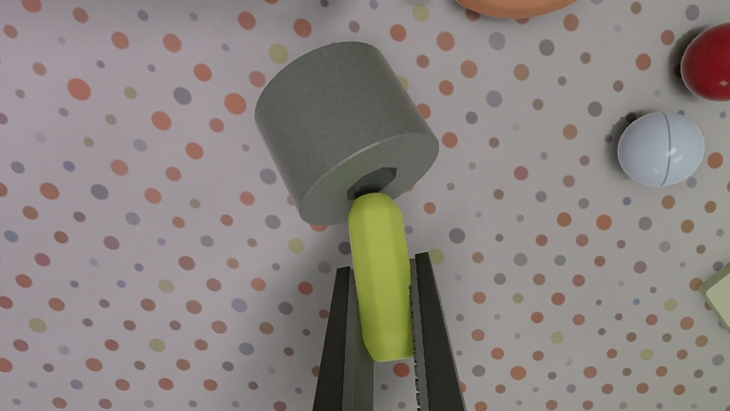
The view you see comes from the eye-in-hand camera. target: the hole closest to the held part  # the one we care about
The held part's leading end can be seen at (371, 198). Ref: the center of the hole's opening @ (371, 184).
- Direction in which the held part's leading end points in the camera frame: [-0.13, -0.93, 0.34]
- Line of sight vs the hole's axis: 68°
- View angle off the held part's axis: 69°
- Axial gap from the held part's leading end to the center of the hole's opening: 2.9 mm
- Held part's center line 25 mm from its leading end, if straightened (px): (406, 261)
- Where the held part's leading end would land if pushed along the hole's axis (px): (367, 191)
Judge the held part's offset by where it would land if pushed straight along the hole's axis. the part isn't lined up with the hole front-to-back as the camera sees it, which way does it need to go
forward, toward the camera
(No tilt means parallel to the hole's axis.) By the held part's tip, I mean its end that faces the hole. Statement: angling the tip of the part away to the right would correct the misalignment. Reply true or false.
false
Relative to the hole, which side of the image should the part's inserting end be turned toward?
Left
